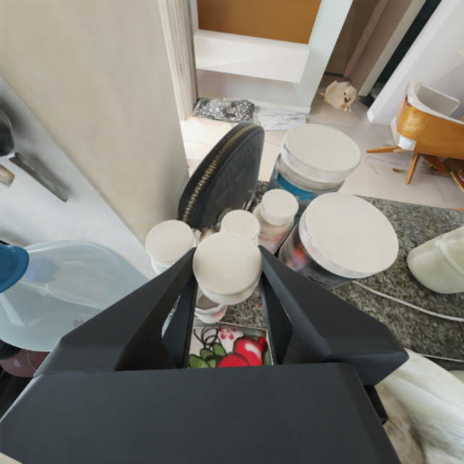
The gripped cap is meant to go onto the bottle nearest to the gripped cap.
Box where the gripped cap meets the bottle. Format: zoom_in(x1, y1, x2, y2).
zoom_in(130, 210, 280, 360)
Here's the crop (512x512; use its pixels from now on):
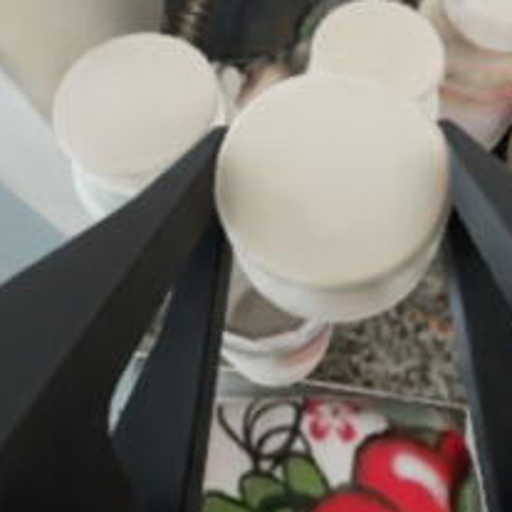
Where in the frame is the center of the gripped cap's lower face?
(336, 216)
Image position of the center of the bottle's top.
(261, 252)
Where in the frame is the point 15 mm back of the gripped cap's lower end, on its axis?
(335, 184)
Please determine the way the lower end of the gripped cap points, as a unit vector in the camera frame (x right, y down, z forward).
[0.00, 0.56, 0.83]
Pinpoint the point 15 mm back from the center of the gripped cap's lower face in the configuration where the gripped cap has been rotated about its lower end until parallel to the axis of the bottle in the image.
(340, 190)
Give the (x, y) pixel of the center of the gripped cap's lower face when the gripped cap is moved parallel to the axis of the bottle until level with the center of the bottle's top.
(333, 235)
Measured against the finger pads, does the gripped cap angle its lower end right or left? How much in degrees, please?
1° left
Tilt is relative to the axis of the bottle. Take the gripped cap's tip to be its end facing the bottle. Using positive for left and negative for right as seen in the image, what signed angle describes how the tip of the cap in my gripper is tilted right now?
-4°
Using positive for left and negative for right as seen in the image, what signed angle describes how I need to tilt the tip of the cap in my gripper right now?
4°
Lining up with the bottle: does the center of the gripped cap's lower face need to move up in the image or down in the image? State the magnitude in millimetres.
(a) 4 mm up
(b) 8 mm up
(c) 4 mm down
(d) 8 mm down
c
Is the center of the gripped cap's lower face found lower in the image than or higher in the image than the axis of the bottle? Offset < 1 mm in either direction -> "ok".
Higher
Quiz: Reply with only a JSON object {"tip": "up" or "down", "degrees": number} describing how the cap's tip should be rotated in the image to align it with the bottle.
{"tip": "up", "degrees": 4}
